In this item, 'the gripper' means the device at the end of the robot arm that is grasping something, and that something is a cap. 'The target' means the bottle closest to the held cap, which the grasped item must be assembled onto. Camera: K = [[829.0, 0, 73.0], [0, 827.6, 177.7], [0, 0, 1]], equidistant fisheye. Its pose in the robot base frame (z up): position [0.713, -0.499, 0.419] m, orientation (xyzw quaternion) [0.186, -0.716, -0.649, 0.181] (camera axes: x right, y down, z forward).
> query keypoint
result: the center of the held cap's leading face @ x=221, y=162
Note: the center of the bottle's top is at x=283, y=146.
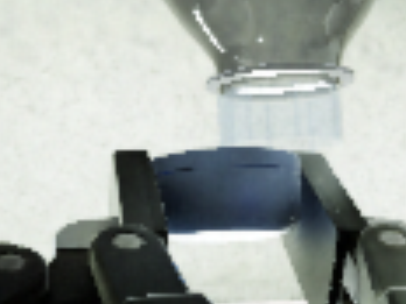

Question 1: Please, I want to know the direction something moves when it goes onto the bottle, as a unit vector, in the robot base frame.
[0.00, 0.00, -1.00]

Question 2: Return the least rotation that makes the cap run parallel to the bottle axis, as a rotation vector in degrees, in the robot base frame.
[-4, -2, 0]

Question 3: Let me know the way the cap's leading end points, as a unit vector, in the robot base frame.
[-0.03, 0.07, -1.00]

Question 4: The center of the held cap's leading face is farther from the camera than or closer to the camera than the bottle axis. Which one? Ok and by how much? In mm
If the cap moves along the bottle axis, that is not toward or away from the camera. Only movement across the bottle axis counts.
Hard to tell from this view: probably between 8.0 mm closer and 15.0 mm farther. A closer look or another angle would help.

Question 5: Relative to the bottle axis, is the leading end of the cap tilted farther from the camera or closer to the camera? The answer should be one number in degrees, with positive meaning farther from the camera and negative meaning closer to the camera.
+4.1

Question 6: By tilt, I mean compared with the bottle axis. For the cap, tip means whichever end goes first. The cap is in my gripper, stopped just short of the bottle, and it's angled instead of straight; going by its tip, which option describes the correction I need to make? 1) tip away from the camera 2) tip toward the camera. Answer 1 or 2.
2

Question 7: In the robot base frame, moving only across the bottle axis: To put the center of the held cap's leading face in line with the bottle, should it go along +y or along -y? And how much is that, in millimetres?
-y, 5.1 mm
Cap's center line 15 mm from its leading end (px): x=224, y=235
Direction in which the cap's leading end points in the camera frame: [-0.02, -0.99, 0.17]
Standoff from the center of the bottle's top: 3.3 mm
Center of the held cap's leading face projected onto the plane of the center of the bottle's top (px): x=220, y=146
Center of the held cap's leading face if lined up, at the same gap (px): x=284, y=162
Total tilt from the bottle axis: 4.2 degrees
